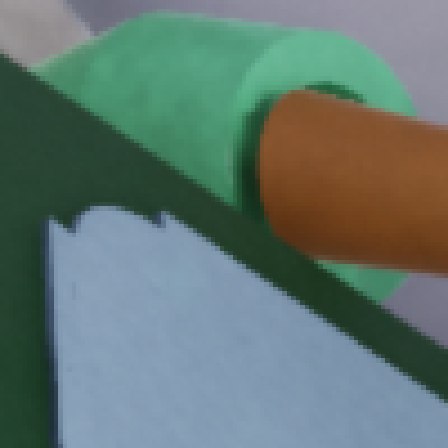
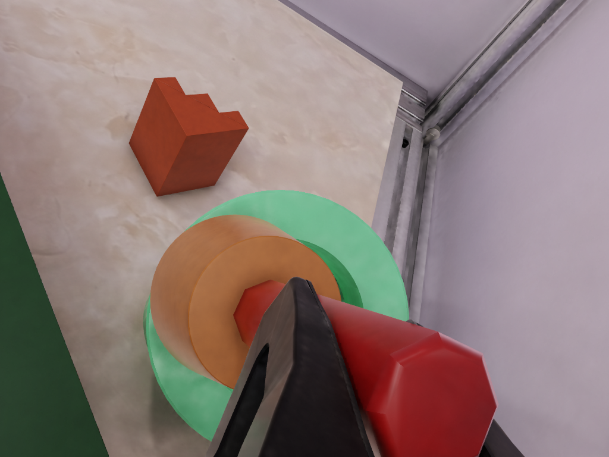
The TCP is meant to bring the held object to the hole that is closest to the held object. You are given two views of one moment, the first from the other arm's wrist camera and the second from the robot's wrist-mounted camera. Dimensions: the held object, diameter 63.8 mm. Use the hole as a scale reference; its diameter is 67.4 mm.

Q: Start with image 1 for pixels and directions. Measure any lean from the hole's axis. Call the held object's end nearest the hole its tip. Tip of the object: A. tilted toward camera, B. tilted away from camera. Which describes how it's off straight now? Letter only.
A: A
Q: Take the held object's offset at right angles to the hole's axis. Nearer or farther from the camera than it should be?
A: nearer
